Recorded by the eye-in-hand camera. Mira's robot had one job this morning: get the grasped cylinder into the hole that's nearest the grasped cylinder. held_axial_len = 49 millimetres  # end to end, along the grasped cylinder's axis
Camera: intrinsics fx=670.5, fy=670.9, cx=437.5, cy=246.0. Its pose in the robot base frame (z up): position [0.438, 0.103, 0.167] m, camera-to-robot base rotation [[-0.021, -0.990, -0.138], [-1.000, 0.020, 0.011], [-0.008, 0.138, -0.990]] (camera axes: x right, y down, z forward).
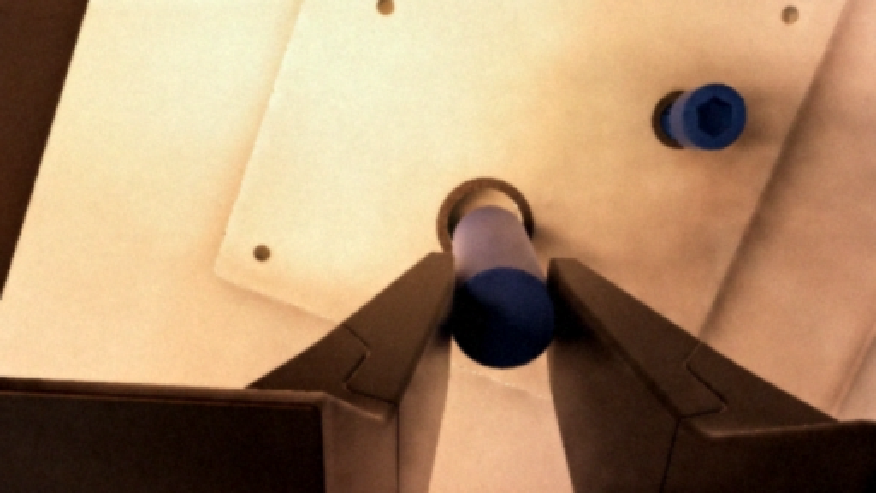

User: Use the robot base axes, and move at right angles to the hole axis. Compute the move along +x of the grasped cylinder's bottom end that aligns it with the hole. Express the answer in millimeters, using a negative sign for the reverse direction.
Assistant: 3
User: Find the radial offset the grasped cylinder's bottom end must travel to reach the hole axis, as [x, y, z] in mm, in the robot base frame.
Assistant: [2.5, 0.6, 0.0]
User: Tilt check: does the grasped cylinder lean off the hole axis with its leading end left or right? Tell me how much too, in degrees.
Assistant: Right, 1 degree
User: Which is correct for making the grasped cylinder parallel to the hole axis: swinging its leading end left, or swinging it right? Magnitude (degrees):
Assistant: Left, 1 degree
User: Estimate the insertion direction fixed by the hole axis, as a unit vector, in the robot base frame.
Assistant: [0.00, 0.00, -1.00]
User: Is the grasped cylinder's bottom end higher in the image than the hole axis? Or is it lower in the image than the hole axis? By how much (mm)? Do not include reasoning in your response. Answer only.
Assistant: Lower, 3 mm
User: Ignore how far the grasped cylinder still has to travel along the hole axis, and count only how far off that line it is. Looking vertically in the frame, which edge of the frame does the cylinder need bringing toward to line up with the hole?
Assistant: The top edge
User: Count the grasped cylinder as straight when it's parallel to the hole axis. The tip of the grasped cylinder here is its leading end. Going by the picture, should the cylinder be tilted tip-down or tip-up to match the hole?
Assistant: tip-down
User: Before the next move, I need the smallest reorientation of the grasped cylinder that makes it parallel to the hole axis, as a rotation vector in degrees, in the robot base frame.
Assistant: [1, 6, 0]
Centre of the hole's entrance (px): (485,226)
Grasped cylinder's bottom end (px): (489,241)
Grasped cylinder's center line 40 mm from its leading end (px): (501,300)
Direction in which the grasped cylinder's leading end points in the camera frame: [0.03, -0.24, 0.97]
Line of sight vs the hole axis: 7 degrees
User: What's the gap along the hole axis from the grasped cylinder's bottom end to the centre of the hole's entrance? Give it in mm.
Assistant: Unclear from nearly end-on: roughly 0 to 11 mm. A look from the side would settle it.
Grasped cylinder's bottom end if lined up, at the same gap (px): (486,229)
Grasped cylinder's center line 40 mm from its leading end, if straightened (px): (507,274)
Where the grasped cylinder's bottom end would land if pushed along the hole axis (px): (487,237)
